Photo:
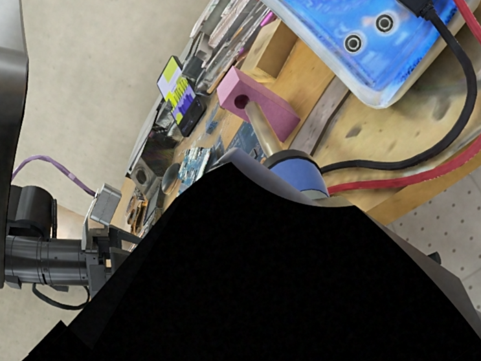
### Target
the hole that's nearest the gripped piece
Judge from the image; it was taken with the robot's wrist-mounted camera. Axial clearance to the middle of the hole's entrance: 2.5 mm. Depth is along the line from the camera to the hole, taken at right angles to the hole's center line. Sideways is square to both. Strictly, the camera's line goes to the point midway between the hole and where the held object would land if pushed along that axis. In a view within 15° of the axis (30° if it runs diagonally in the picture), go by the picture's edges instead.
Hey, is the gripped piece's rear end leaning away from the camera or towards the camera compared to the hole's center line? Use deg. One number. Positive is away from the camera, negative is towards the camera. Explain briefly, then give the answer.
If it were straight, the gripped piece would be seen about 23° from end-on
It's seen about 20° from end-on
Its rear end leans 23 - 20 = 3° towards the camera, so its leading end points away from the camera
So: -3
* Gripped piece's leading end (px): [248, 100]
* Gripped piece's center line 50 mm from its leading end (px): [262, 128]
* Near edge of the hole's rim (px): [239, 94]
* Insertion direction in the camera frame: [-0.20, -0.42, 0.88]
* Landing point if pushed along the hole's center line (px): [247, 99]
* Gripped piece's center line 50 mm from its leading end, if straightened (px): [263, 132]
